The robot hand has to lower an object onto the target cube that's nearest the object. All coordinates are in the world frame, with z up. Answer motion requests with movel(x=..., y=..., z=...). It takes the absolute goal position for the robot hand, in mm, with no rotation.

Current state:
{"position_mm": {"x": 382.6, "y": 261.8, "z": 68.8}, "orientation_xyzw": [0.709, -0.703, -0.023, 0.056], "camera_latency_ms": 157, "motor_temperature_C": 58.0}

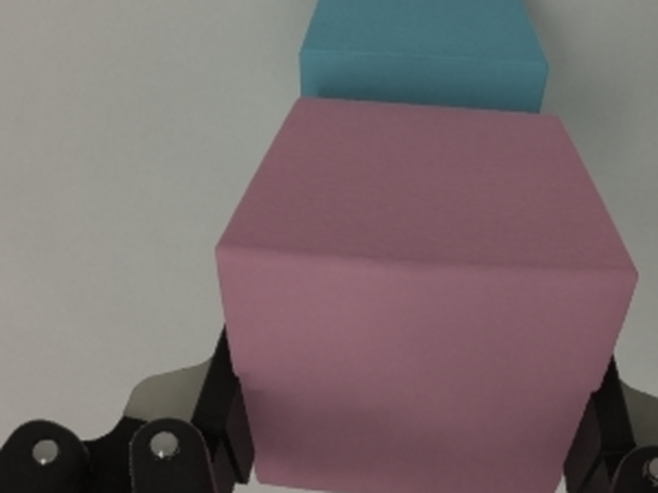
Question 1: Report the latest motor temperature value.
58.0 C

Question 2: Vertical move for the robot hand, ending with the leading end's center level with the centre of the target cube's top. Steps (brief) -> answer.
Now at {"x": 382.6, "y": 261.8, "z": 68.8}
Move by {"x": 0.0, "y": 0.0, "z": -15.6}
x: 382.6 + 0.0 = 382.6
y: 261.8 + 0.0 = 261.8
z: 68.8 - 15.6 = 53.2
So: movel(x=382.6, y=261.8, z=53.2)
